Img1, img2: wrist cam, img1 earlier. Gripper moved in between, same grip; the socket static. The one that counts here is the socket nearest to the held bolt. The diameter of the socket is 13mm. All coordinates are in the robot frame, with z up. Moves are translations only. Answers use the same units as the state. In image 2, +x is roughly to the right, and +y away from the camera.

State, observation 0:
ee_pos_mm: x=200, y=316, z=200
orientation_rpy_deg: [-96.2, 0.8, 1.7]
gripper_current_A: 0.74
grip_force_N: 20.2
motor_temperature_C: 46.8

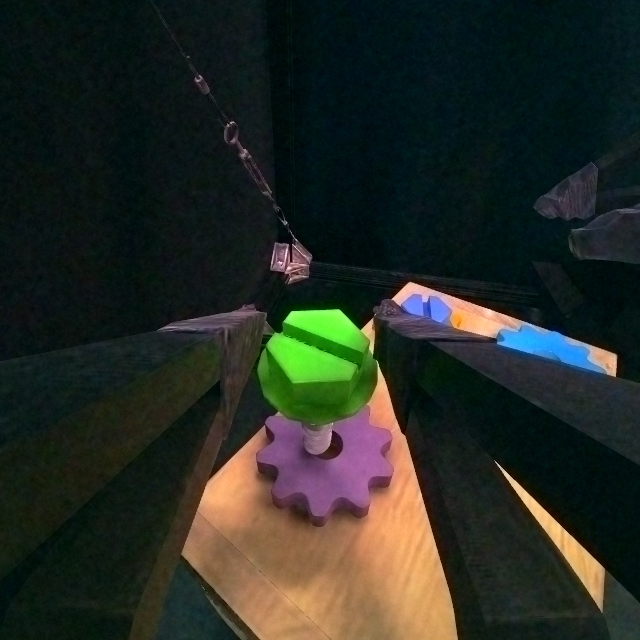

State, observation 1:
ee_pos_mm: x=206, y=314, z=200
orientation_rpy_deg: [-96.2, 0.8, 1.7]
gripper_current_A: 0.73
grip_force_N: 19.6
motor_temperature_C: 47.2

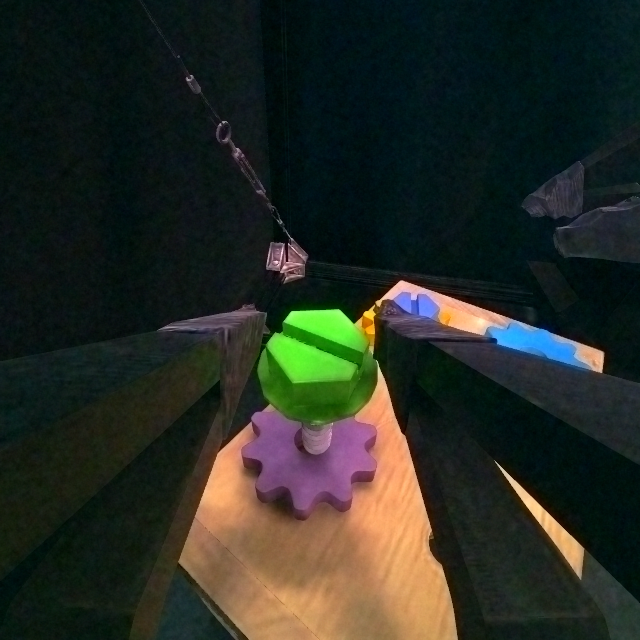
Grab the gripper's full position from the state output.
x=206, y=314, z=200
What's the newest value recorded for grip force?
19.6 N
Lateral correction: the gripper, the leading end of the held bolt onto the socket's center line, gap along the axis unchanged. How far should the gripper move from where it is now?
x=-2, y=3, z=0
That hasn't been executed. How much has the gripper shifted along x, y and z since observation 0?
x=6, y=-2, z=0
